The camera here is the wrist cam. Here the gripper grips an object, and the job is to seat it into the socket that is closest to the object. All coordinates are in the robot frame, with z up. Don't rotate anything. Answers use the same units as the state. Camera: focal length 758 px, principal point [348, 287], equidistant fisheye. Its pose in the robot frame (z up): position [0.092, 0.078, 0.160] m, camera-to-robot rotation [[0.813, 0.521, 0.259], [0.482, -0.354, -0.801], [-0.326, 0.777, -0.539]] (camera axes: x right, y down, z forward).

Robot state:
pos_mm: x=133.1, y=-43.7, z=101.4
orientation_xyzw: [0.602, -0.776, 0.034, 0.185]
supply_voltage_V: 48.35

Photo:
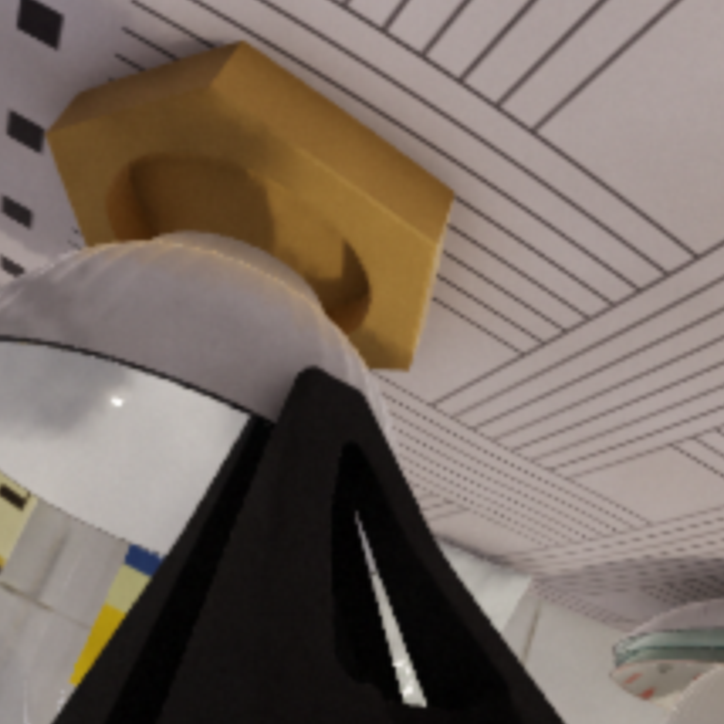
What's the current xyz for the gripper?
x=133.1, y=-43.7, z=101.4
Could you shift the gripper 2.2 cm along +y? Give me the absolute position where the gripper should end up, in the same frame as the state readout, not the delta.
x=133.1, y=-21.7, z=101.4
